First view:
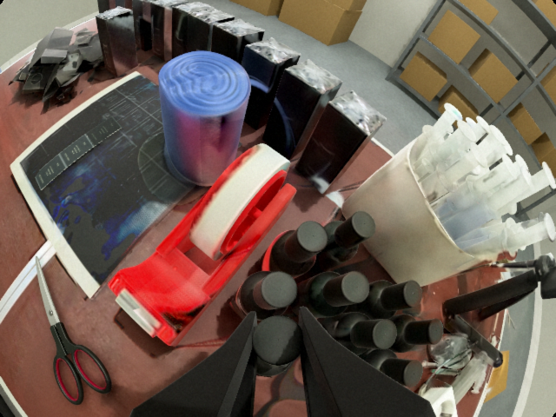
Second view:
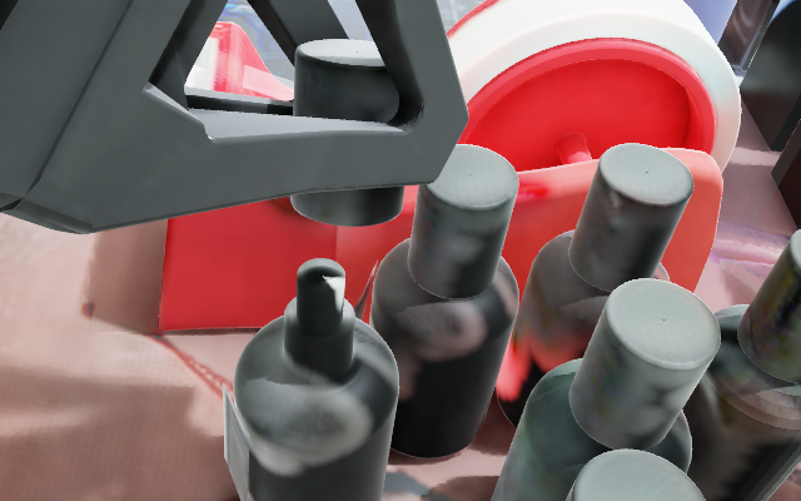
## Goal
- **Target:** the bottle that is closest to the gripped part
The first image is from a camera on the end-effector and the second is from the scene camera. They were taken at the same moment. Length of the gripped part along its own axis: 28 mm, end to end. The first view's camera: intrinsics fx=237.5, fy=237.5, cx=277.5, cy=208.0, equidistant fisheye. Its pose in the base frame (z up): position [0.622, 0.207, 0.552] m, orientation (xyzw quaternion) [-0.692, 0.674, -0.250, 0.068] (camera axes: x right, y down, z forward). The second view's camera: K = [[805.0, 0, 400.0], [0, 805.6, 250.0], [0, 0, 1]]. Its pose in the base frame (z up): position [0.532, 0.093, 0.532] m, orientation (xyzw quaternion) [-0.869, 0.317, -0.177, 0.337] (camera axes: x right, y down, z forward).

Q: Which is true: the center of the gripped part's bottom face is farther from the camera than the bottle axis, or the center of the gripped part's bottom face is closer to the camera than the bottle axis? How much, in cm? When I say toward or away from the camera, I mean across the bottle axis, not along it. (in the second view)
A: 0.9 cm farther

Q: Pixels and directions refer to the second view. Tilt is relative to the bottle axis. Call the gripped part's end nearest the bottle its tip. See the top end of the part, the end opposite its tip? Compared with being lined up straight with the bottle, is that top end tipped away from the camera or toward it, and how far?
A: Away from the camera, 19 degrees.
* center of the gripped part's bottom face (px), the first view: (278, 346)
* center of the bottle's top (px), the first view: (282, 360)
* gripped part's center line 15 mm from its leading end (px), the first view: (278, 343)
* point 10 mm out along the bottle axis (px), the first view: (287, 363)
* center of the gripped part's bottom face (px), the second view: (346, 204)
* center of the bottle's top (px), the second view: (321, 275)
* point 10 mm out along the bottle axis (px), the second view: (322, 237)
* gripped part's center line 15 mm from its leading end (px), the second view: (352, 126)
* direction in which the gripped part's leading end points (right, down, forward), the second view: [-0.09, 0.90, 0.44]
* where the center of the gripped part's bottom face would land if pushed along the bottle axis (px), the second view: (344, 241)
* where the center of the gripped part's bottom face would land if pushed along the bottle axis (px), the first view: (273, 344)
